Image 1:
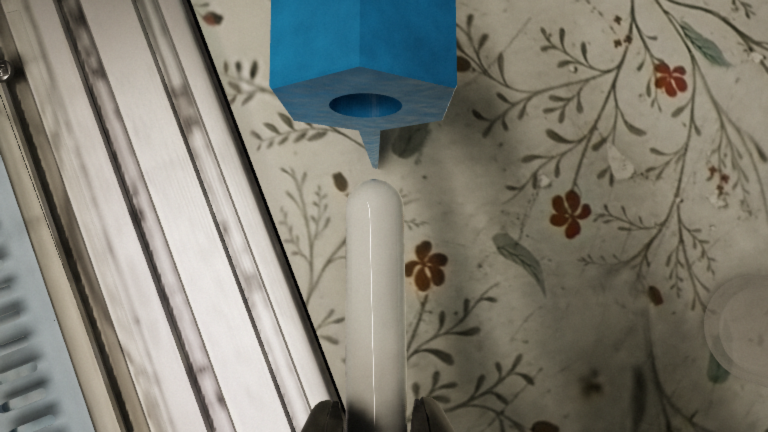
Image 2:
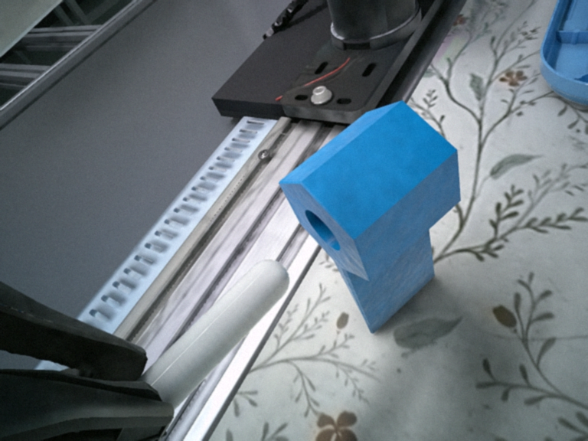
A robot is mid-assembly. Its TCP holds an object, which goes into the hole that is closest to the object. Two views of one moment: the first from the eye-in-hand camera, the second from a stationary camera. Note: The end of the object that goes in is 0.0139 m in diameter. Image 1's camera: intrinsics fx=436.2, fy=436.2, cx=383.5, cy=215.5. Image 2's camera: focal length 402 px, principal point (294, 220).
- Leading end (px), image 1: (374, 178)
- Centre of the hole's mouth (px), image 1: (365, 106)
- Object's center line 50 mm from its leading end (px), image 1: (376, 393)
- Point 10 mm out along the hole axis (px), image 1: (365, 148)
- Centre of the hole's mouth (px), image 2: (322, 230)
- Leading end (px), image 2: (283, 265)
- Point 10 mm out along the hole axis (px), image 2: (299, 249)
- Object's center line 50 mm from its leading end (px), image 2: (166, 384)
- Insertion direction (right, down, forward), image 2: [0.76, -0.62, 0.19]
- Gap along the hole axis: 17.5 mm
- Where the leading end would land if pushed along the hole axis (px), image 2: (324, 230)
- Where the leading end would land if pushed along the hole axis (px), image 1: (374, 104)
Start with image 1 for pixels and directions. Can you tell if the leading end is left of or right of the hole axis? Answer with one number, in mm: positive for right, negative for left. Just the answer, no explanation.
2.1
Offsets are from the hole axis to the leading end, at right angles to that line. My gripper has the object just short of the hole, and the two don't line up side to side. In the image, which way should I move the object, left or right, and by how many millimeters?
Left, 2.1 mm
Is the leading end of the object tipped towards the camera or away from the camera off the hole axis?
Towards
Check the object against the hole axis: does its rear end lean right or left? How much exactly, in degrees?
0 degrees
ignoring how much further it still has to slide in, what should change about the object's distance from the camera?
make it farther
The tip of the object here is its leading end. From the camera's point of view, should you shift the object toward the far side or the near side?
The far side
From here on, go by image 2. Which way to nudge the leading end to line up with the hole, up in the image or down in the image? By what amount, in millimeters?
Up, 0.6 mm
